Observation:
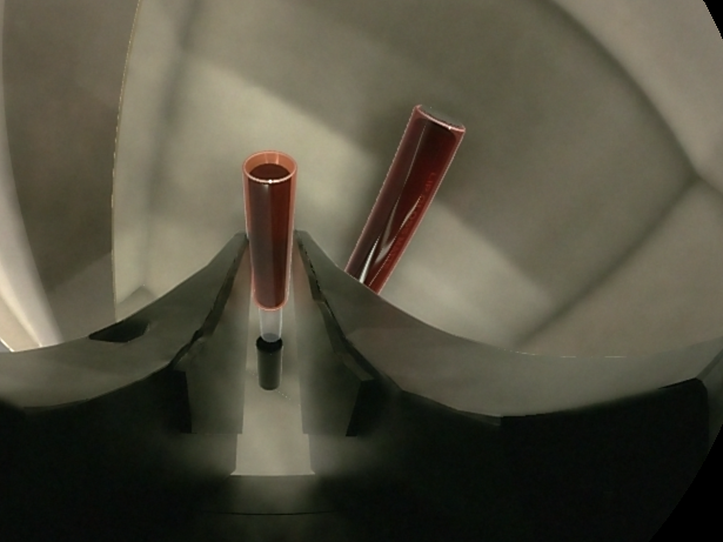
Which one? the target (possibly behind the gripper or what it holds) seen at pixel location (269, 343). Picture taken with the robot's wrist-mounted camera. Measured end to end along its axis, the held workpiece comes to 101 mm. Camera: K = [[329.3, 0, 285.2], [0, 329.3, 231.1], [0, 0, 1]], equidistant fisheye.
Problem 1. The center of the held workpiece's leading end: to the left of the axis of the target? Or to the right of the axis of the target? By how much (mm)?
Right, 0.8 mm

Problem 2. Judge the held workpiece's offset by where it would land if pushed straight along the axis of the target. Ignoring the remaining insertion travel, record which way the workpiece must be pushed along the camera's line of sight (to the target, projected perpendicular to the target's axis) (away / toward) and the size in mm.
Toward, 3.8 mm

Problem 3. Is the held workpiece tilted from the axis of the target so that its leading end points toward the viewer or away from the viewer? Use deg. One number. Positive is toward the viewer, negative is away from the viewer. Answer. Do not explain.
-13

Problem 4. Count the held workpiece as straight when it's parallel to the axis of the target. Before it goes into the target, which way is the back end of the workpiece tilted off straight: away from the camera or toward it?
The back end is tilted 13° toward the camera.

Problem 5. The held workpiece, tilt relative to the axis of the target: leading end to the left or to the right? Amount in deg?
Right, 1°

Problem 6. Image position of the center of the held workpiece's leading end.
(270, 333)

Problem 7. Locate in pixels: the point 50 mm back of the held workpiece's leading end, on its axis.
(270, 275)

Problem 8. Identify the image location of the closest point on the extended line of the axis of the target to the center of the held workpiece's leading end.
(269, 338)

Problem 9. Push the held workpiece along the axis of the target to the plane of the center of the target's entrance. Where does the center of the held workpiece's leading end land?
(270, 337)

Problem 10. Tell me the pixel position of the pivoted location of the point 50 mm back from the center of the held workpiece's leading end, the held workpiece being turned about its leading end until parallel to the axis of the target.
(271, 255)
